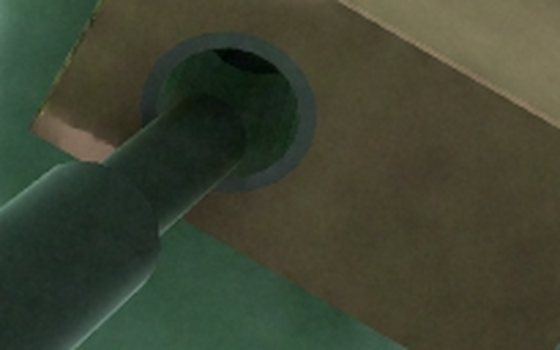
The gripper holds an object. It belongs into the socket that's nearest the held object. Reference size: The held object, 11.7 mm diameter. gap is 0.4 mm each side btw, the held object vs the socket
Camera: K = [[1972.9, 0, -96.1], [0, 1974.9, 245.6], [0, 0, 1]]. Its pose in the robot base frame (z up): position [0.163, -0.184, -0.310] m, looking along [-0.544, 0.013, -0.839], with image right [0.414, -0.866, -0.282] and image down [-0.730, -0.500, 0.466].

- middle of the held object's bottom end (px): (208, 132)
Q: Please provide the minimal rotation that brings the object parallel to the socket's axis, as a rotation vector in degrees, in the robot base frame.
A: [14, 4, 0]
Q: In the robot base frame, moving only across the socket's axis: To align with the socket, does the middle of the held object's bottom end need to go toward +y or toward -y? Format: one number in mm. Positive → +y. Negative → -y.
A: -1
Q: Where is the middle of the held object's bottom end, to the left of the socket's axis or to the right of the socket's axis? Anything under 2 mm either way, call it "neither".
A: neither
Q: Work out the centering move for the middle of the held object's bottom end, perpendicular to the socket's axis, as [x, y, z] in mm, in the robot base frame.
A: [1.9, -0.6, 0.0]
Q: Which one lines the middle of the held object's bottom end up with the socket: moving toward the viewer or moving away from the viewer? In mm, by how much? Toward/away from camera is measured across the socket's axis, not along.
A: 2 mm toward
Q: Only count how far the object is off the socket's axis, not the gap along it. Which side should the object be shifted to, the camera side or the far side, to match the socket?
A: The camera side, 2 mm.
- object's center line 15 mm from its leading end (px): (137, 192)
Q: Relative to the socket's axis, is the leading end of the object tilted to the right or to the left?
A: right
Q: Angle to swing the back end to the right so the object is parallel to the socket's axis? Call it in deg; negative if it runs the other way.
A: 15
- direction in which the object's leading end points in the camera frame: [0.52, -0.38, 0.77]
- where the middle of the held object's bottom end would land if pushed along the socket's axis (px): (211, 126)
